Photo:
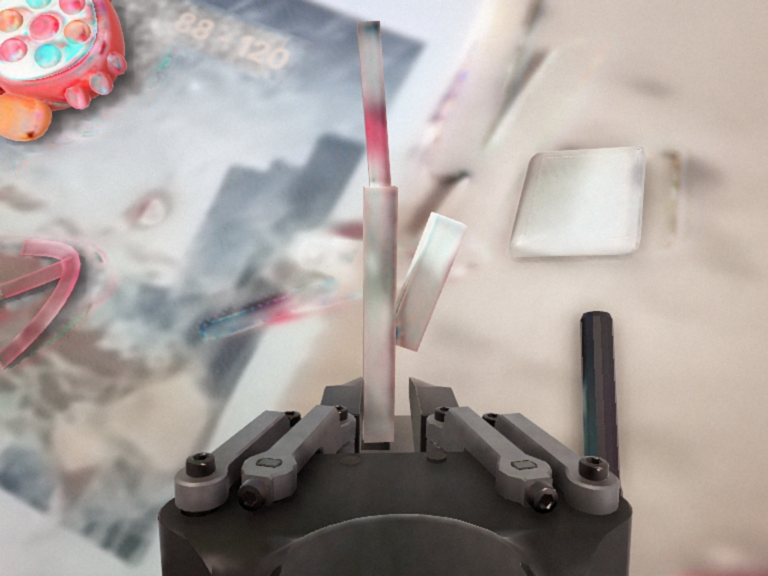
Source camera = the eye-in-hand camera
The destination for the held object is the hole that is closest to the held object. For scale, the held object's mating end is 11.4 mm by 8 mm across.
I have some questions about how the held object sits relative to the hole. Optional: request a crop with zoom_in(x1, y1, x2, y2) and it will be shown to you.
zoom_in(300, 340, 440, 480)
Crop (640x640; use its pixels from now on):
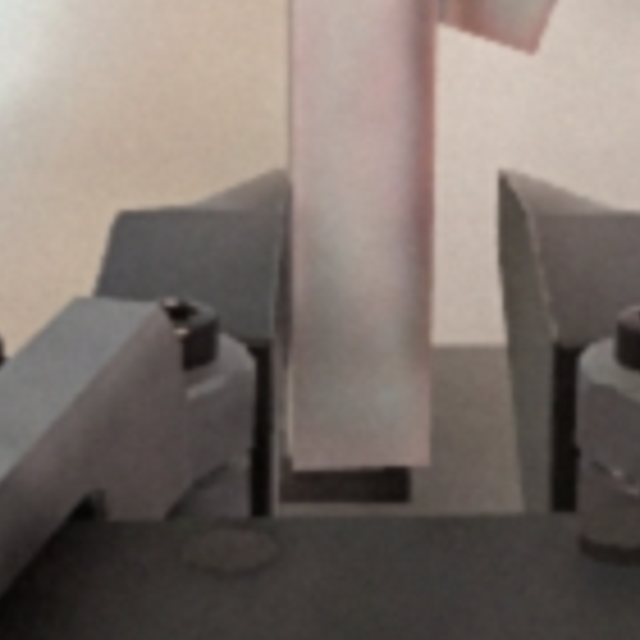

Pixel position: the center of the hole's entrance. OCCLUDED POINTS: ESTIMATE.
[331, 480]

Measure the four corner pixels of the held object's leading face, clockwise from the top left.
[286, 424], [419, 417], [430, 465], [292, 473]

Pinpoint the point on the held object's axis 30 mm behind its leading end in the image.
[352, 99]

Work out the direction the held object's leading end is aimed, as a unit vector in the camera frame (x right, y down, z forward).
[0.01, 0.97, 0.25]

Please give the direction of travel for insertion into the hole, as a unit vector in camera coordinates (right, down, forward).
[-0.01, 0.99, 0.12]

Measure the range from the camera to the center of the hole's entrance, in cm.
23.3 cm

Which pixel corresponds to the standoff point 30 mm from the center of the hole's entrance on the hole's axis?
[335, 128]

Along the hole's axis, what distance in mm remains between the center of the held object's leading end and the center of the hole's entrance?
4.8 mm

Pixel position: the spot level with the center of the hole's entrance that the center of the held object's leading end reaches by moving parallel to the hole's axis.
[356, 500]

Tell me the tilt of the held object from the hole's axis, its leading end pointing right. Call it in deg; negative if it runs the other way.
1.4

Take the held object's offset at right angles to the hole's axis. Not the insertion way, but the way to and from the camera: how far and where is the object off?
4.4 mm too close to the camera

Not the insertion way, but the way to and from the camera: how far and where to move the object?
4.4 mm farther from the camera

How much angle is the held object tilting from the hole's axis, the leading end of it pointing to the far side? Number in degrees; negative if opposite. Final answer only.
7.4

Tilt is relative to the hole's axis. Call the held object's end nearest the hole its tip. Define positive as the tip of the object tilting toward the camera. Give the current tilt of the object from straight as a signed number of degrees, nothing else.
-7.4

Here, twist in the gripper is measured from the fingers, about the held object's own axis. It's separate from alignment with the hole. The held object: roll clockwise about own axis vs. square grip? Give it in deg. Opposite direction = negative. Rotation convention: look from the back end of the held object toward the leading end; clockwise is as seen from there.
-5.0

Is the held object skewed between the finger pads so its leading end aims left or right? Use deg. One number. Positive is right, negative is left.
1.5
